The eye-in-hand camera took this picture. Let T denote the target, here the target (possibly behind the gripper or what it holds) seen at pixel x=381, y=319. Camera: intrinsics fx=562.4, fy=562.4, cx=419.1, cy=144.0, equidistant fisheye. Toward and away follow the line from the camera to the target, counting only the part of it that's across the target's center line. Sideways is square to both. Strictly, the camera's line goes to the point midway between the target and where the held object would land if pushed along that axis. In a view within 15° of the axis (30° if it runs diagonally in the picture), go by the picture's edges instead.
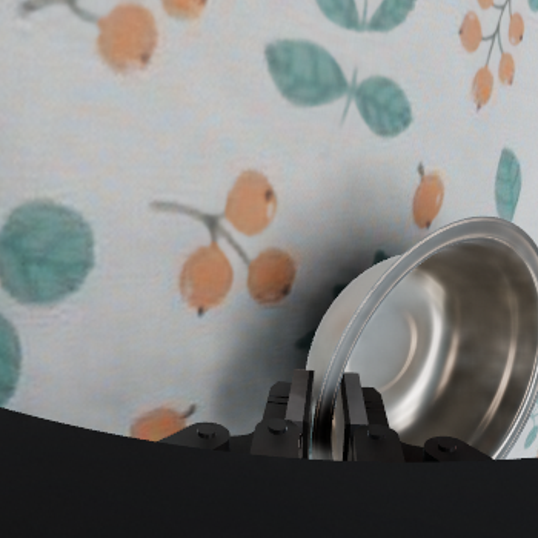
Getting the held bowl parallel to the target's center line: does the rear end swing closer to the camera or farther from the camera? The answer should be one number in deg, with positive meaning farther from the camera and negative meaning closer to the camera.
7
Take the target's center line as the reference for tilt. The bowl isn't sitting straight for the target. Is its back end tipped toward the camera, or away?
Toward
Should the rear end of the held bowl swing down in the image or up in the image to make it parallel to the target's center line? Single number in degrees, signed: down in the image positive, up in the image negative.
1
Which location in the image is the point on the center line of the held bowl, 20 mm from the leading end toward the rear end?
[411, 366]
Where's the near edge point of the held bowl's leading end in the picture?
[322, 323]
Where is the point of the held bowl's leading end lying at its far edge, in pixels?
[424, 370]
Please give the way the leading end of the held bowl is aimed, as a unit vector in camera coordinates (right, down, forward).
[-0.71, -0.08, 0.70]
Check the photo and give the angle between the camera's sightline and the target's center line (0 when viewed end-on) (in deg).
53
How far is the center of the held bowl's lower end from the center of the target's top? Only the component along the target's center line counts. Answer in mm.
6 mm
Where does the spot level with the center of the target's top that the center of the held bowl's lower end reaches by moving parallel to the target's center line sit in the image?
[367, 344]
